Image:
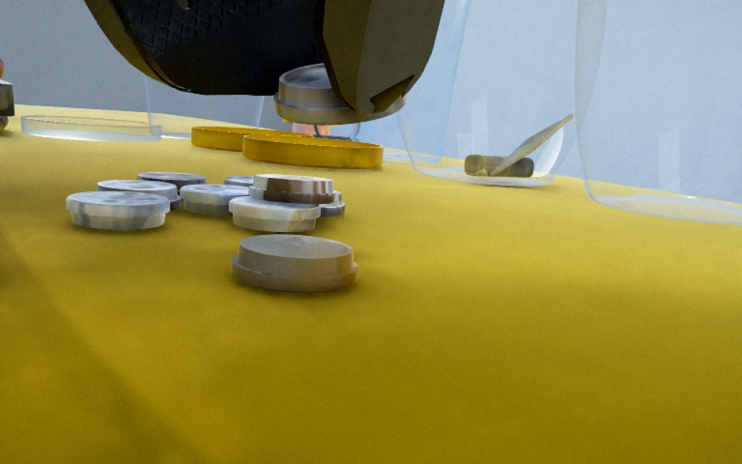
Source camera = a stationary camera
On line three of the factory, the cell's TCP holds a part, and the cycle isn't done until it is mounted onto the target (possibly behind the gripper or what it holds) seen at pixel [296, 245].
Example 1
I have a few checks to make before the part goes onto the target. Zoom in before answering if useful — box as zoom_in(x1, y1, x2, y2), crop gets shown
zoom_in(210, 0, 520, 310)
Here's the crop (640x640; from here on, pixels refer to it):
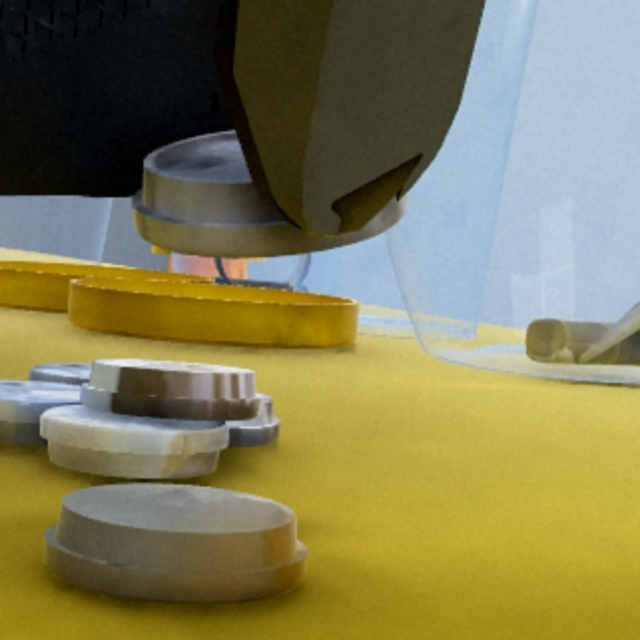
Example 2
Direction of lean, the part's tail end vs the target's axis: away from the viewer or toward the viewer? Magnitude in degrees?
14.7° toward
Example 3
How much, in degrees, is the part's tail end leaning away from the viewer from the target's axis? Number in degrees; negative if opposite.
-14.7
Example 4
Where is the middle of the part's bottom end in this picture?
(271, 220)
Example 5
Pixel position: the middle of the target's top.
(179, 505)
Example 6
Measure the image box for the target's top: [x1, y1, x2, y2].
[60, 483, 296, 531]
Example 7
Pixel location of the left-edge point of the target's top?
(60, 498)
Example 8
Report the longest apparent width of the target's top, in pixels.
236
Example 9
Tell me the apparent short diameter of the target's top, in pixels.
47
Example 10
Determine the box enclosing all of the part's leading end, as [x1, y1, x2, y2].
[136, 186, 407, 259]
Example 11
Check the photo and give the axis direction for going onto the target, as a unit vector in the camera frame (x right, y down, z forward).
[-0.08, 0.98, 0.17]
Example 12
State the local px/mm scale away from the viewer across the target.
2.0
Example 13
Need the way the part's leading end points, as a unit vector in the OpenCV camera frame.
[0.06, 0.90, 0.42]
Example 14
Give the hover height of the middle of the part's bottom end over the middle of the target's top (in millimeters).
28.4
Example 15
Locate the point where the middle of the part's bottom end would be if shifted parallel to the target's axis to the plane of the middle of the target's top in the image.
(251, 511)
